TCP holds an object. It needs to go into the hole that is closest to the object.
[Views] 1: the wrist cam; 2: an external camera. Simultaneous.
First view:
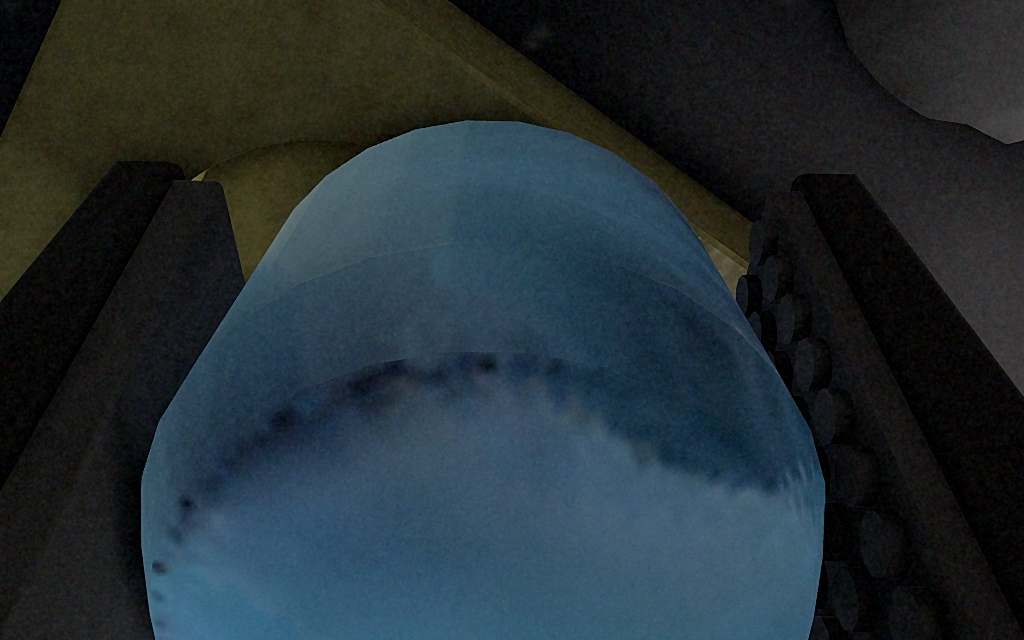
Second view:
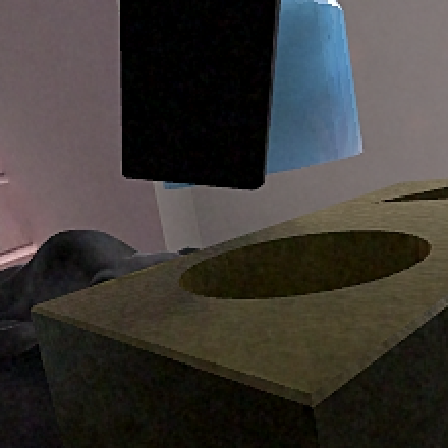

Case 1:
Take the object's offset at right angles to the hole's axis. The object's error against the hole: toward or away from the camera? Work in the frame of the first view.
Toward
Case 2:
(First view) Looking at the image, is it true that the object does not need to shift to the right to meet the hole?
Yes
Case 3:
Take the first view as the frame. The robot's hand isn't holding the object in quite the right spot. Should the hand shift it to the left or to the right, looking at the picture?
It should shift it to the left.
